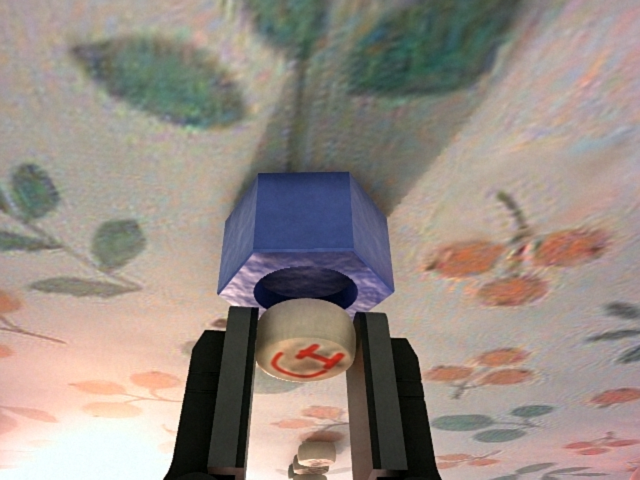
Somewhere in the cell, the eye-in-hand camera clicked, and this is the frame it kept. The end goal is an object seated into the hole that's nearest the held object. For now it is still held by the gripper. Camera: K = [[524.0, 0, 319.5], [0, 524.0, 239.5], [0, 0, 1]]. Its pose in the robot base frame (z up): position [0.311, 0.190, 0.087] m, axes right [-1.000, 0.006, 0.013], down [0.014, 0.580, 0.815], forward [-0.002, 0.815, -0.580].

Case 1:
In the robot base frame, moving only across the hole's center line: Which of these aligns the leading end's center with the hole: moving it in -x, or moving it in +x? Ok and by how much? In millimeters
0 mm
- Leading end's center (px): [305, 323]

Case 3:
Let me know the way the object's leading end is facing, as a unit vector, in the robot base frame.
[0.01, 0.11, -0.99]

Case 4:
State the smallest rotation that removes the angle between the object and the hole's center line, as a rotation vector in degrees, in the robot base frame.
[-6, 1, 0]

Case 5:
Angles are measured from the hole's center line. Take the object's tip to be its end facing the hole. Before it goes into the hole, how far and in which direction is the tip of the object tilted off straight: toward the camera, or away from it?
6° away from the camera
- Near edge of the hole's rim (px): [306, 266]
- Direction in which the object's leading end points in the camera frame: [-0.03, -0.75, 0.67]
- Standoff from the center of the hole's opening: 6 mm

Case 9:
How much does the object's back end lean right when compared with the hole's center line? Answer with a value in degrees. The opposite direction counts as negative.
1

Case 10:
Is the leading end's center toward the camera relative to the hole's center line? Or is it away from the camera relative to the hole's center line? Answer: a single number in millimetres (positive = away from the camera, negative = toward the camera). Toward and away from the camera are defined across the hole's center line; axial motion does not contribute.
4

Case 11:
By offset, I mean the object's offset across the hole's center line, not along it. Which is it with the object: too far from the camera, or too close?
Too far from the camera, 4 mm.
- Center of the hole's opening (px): [305, 294]
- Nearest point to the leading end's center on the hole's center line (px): [305, 315]

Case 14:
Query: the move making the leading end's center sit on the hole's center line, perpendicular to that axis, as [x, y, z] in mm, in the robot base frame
[-0.3, -4.5, 0.0]
